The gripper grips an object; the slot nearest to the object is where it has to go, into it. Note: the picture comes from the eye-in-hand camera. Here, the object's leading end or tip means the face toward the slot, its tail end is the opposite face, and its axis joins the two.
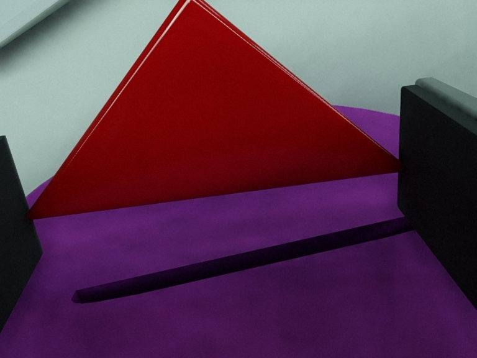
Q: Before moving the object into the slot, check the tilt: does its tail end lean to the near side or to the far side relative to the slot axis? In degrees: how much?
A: 8.5° to the far side
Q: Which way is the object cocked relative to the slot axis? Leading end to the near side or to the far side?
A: Near side
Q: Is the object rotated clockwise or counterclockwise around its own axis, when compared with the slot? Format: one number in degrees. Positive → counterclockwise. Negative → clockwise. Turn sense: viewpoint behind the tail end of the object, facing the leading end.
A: -6.7
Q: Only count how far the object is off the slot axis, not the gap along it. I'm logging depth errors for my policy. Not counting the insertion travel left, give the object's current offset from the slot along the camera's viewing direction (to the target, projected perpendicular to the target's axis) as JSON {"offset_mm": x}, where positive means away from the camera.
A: {"offset_mm": 6.3}
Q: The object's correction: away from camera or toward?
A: Toward the camera.
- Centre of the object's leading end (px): [217, 194]
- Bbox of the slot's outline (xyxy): [71, 213, 435, 300]
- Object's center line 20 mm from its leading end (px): [205, 107]
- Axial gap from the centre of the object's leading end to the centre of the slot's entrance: 14.0 mm
